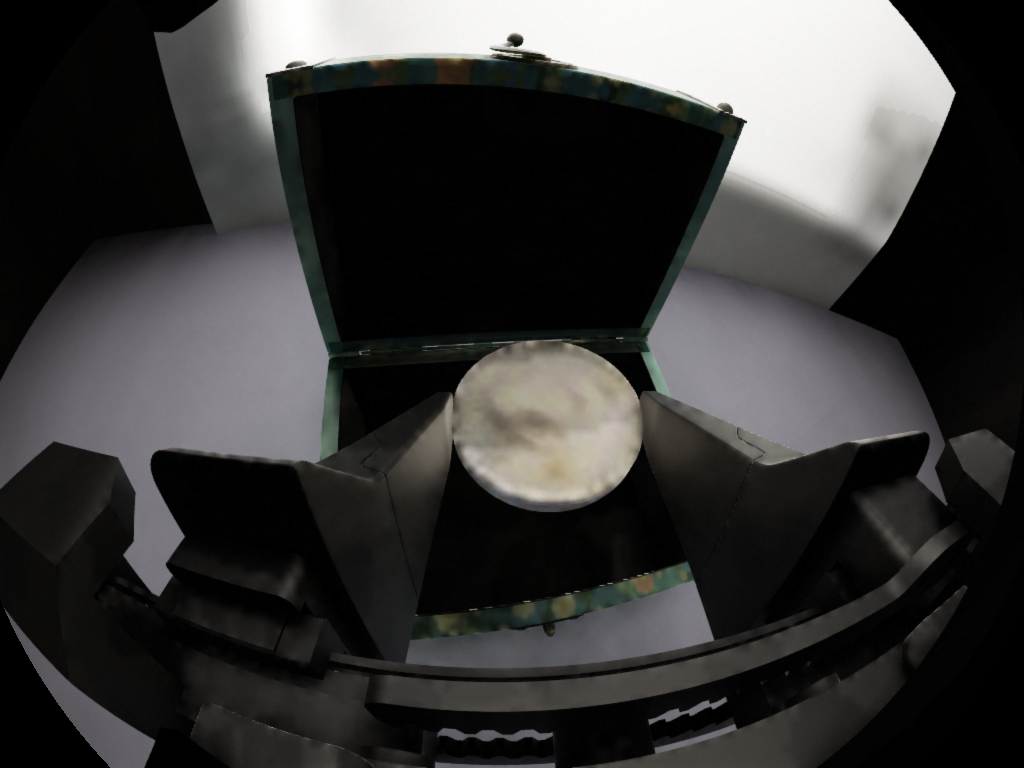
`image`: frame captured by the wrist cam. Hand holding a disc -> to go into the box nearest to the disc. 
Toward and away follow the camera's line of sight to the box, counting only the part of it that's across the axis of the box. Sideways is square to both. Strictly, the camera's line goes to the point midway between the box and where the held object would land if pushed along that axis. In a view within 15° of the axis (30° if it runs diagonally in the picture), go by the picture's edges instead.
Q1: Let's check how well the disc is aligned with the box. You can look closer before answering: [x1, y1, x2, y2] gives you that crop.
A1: [210, 148, 830, 768]
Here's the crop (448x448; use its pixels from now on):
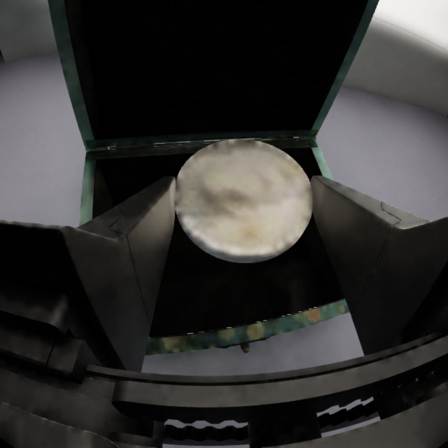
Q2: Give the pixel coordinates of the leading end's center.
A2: (243, 200)
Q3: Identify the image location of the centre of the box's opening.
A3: (225, 229)
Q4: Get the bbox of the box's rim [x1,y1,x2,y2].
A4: [95, 147, 362, 340]
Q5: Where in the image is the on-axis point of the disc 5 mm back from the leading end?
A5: (244, 193)
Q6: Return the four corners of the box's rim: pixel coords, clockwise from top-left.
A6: (96, 159), (310, 147), (362, 292), (95, 340)
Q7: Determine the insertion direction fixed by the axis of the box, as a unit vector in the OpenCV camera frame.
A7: [-0.13, 0.55, 0.82]
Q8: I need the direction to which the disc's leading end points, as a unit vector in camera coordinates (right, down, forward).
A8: [-0.02, 0.63, 0.78]
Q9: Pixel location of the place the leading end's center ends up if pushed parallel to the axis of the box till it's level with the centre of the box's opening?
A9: (228, 231)
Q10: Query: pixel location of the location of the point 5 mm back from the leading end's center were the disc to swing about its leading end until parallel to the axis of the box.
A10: (245, 194)
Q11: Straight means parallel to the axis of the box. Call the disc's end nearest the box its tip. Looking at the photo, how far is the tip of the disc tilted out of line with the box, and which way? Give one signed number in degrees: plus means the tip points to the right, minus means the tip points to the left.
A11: 8.0°
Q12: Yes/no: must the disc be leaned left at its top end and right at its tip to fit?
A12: no
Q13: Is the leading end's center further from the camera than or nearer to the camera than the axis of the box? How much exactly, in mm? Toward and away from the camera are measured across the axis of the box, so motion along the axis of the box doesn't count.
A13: 0 mm
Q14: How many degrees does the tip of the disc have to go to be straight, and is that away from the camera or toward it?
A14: 2.3°, away from the camera
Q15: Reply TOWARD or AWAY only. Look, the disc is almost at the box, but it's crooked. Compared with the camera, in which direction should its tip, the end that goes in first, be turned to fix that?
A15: AWAY
